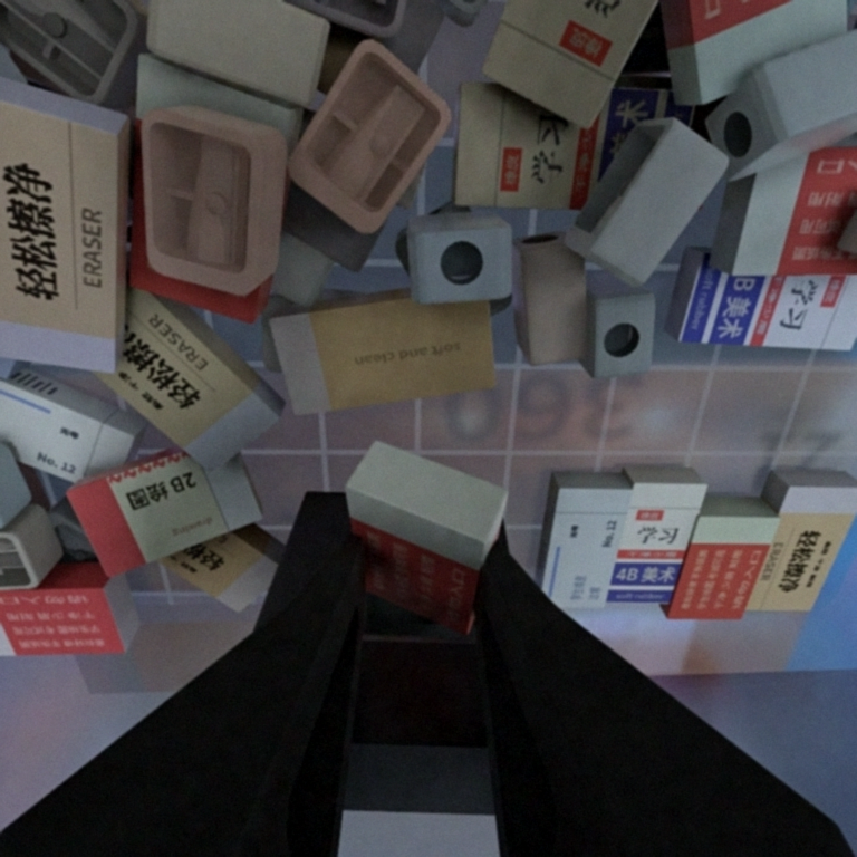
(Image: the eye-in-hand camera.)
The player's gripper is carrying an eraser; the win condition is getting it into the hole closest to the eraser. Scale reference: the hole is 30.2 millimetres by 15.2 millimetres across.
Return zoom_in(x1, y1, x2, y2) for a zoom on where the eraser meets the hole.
zoom_in(190, 360, 540, 710)
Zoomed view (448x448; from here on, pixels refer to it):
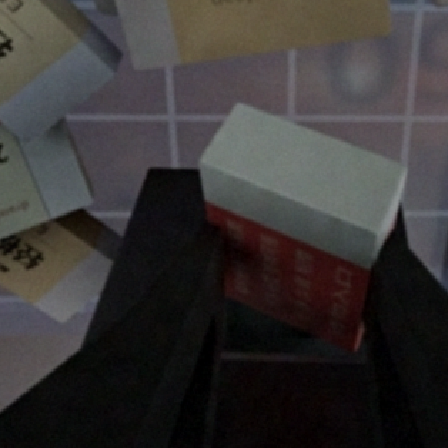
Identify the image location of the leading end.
x=299, y=295
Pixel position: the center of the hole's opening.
x=299, y=322
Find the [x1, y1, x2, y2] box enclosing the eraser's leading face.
[219, 240, 378, 355]
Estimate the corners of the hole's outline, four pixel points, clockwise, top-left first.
x=224, y=291, x=375, y=296, x=381, y=356, x=215, y=351
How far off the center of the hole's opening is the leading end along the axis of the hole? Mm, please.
7 mm
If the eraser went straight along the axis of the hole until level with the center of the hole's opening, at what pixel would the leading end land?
x=298, y=323
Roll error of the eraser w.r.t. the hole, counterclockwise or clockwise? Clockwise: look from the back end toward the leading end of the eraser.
Clockwise
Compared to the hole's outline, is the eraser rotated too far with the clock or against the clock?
with
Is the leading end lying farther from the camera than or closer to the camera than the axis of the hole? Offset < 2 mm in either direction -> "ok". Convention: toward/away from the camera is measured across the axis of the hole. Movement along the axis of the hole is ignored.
ok
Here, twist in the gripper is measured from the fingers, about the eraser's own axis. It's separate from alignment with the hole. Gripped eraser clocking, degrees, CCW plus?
-25°
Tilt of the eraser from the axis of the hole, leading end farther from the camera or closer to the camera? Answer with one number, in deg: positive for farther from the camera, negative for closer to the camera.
23
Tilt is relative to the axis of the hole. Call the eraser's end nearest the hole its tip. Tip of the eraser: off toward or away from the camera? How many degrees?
Away, 23°
